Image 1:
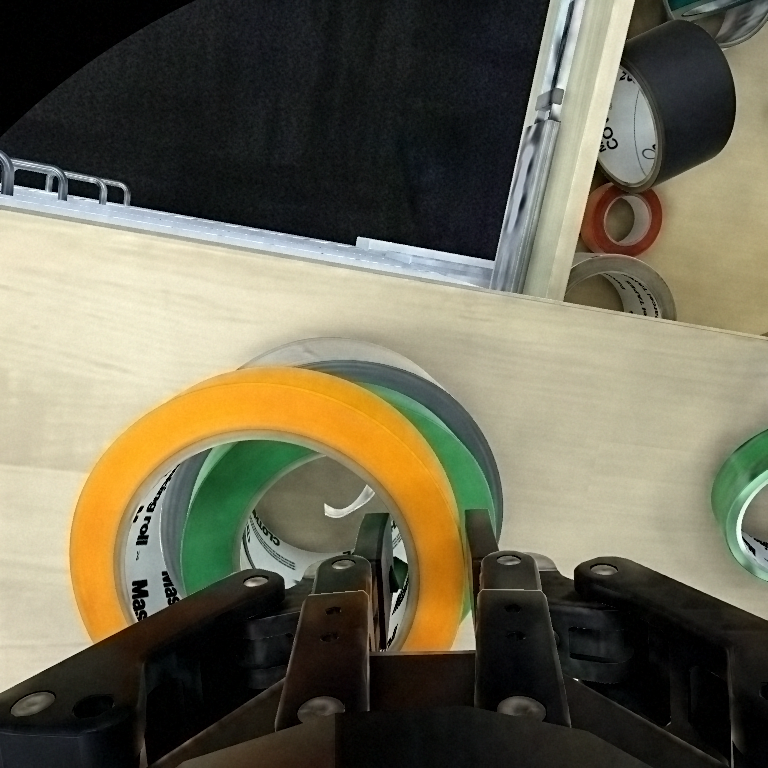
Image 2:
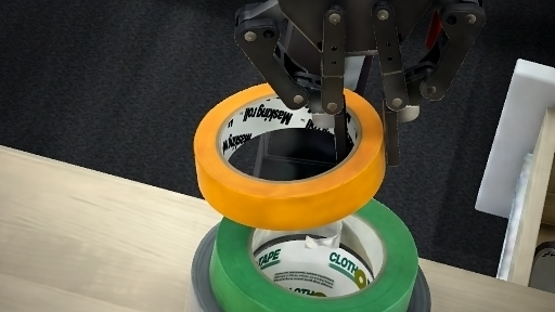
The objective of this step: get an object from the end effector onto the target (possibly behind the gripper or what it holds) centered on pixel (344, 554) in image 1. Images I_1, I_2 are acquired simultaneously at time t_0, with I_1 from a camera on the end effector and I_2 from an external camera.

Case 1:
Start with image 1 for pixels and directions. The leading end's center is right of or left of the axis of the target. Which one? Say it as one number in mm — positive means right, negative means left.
-19.2
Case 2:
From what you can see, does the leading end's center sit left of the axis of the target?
yes
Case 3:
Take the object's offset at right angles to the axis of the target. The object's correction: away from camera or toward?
Away from the camera.
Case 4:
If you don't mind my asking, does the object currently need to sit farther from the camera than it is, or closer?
farther
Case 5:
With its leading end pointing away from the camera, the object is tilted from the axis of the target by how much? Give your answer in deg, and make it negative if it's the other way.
+3
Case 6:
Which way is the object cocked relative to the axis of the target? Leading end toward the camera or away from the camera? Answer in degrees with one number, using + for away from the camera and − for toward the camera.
+3
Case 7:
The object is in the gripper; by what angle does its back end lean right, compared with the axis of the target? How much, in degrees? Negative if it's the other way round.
-13
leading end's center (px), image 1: (283, 540)
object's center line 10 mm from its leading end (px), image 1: (276, 556)
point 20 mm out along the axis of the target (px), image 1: (351, 583)
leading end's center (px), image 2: (291, 169)
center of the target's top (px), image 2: (318, 248)
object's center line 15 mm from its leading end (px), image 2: (289, 149)
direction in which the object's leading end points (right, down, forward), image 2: [0.08, 0.78, 0.62]
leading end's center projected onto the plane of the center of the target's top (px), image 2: (282, 213)
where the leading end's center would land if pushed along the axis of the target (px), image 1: (282, 494)
